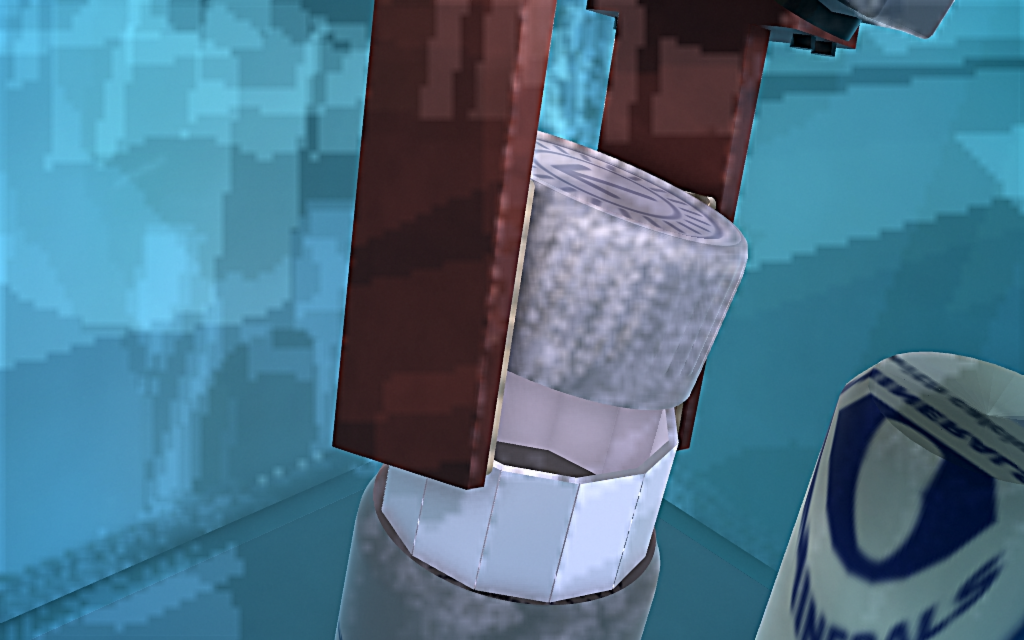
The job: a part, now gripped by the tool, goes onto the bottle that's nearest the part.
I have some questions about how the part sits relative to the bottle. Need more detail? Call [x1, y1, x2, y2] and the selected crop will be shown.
[330, 90, 780, 540]
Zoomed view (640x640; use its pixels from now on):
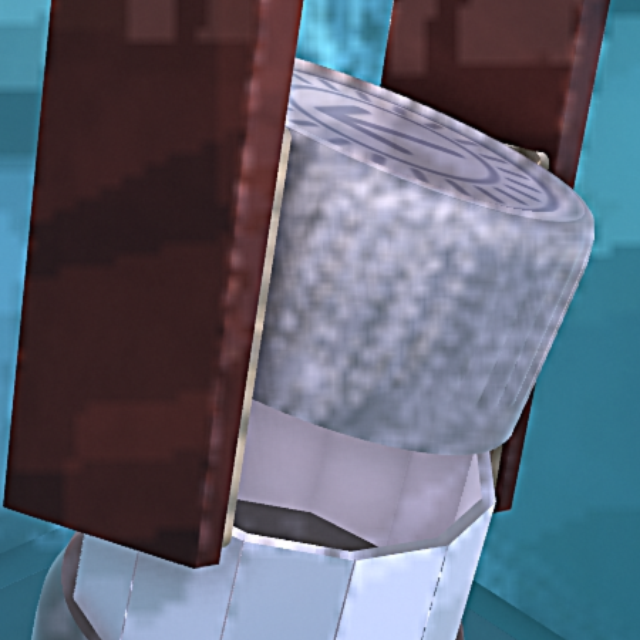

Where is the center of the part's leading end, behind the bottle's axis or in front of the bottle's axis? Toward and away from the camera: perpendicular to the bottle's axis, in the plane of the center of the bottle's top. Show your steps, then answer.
Lower end at [300, 343], bottle at [301, 438]
Gap along the axis ≈ 6.9 mm
Pushed straight on, it lands at [287, 399]
Its miss has a component of 34.9 px away from the viewer
Scale that way ≈ 4.95 px/mm
Offset = 34.9 / 4.95 = 7.1 mm
Final answer: behind

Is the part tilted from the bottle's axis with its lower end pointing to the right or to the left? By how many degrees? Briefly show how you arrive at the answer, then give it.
Lower end at [300, 343]
20 mm back along its center line: [375, 165]
If it were straight, that would be at [341, 168]
The difference has a component of 33.1 px to the right
At about 10.12 px/mm, that's 33.1 / 10.12 = 3.3 mm
Its upper end leans asin(3.3 / 20) = 9° that way, so its lower end points to the left
Final answer: left, 9°

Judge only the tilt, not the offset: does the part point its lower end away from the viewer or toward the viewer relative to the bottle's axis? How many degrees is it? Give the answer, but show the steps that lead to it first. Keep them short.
If it were straight, the part would be seen about 62° from end-on
It's seen about 74° from end-on
Its upper end leans 74 - 62 = 12° away from the viewer, so its lower end points toward the viewer
Final answer: toward, 12°
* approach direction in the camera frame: [-0.19, 0.86, 0.47]
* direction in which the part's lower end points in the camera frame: [-0.37, 0.89, 0.28]
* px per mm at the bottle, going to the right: 9.9
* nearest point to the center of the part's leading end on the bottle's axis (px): [314, 381]
